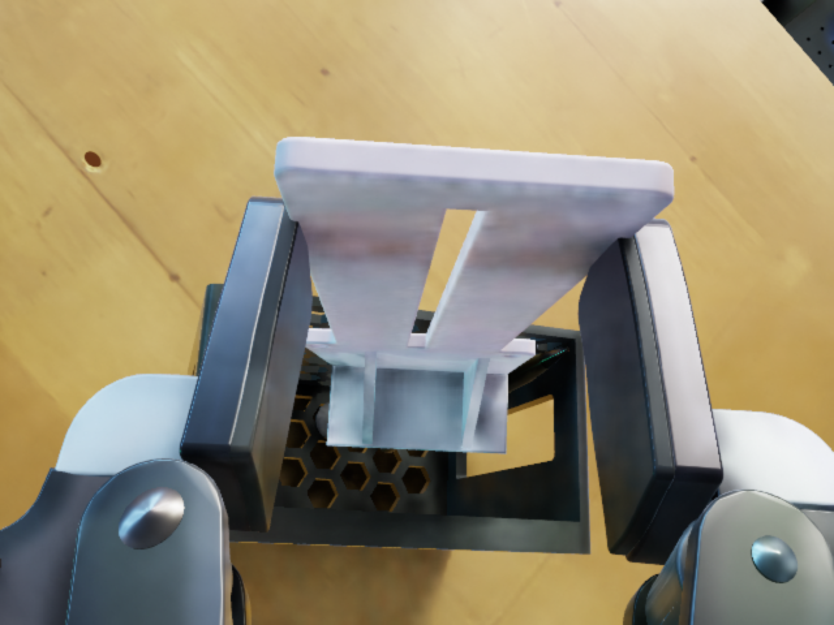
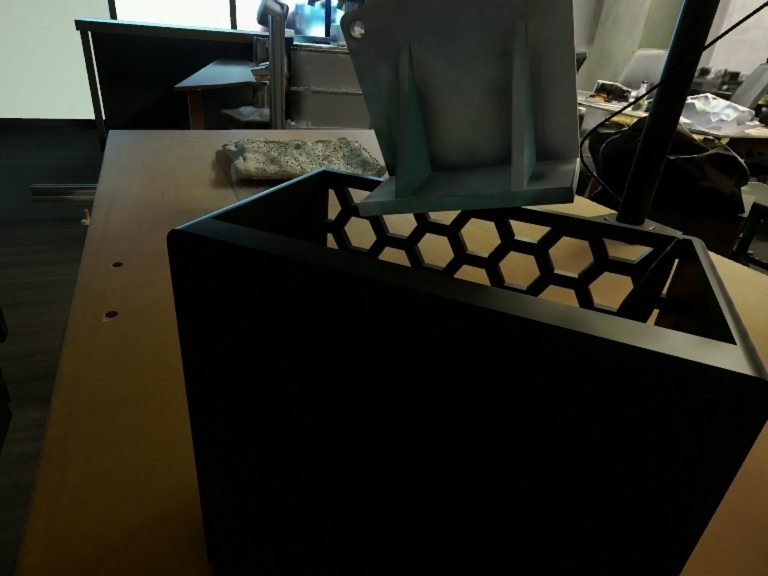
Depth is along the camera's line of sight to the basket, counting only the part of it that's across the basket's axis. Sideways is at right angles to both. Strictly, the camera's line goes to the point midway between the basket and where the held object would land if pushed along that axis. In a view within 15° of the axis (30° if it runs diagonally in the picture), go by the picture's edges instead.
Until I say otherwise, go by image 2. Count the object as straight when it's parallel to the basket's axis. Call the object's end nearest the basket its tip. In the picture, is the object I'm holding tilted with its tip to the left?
No
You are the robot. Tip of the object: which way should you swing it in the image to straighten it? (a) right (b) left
b
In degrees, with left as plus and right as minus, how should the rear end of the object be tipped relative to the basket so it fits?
-16°
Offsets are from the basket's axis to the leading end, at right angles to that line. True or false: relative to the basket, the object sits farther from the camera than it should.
True
